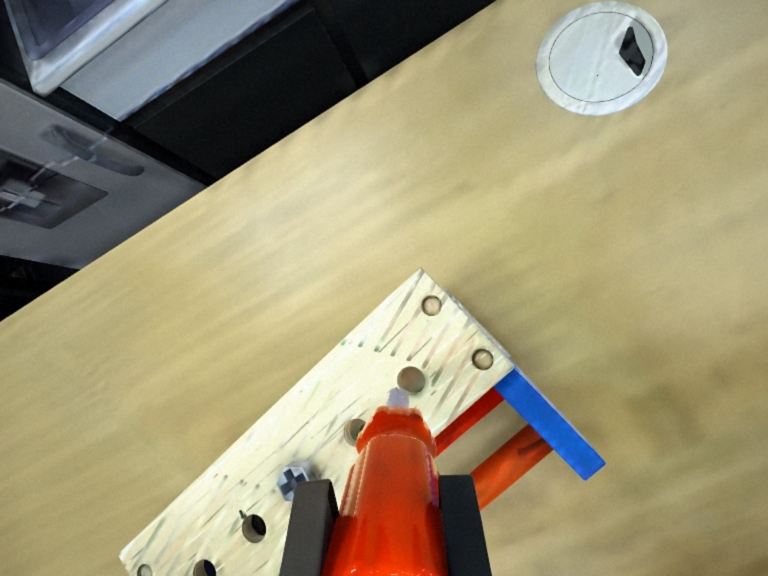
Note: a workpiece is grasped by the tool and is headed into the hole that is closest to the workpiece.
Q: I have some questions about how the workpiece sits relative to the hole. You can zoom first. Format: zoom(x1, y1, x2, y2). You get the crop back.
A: zoom(350, 320, 450, 420)
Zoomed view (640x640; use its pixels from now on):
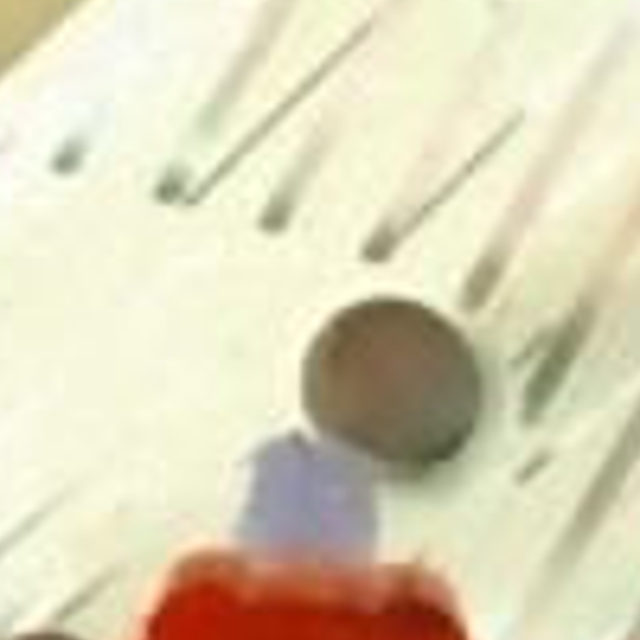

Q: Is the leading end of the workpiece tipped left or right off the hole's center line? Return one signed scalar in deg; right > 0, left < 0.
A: -13

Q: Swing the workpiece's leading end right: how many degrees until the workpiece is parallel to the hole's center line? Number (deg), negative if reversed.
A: +13

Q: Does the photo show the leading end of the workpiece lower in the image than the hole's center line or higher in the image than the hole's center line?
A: Lower

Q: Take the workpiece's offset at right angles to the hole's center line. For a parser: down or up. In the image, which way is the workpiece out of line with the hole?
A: down

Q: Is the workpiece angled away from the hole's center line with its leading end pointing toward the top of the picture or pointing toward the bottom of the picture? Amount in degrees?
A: 10 degrees up

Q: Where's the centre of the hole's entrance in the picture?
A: [388, 388]

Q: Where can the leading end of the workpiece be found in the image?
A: [306, 460]

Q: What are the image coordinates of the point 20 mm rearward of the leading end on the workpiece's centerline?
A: [304, 549]

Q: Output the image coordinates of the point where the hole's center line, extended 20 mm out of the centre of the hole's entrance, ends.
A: [334, 413]

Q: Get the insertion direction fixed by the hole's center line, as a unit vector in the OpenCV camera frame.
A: [0.26, 0.11, 0.96]

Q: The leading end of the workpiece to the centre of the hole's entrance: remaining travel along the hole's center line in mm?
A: Can't tell exactly from nearly end-on: about 23 to 47 mm. A look from the side would settle it.

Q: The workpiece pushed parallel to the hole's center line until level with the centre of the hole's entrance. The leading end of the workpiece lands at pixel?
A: [382, 420]

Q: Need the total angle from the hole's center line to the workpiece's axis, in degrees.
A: 16
